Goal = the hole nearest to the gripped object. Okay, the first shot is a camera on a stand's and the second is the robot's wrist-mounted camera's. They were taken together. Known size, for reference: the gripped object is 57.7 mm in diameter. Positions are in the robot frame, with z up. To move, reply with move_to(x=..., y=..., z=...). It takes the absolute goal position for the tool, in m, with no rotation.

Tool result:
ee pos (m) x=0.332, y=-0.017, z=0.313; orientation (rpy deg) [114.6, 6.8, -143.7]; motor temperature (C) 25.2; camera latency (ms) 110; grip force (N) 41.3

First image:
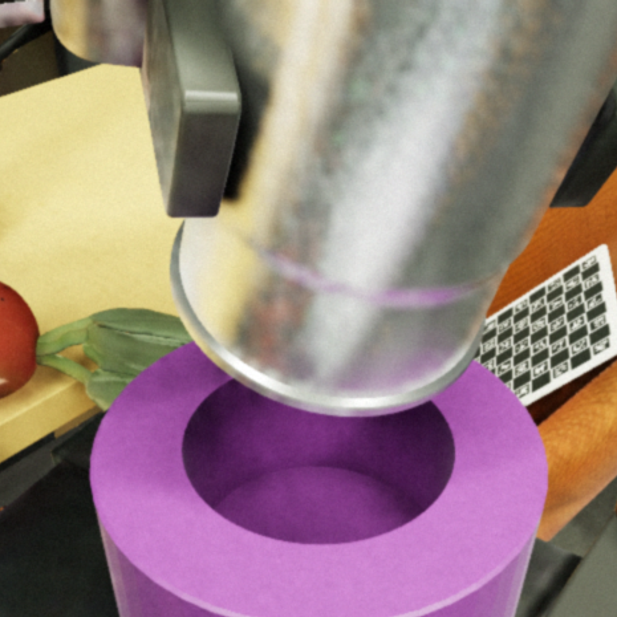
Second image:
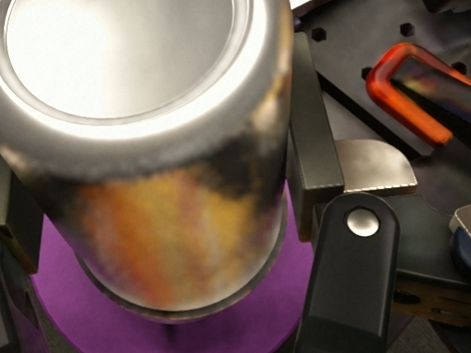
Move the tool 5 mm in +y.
move_to(x=0.332, y=-0.012, z=0.313)
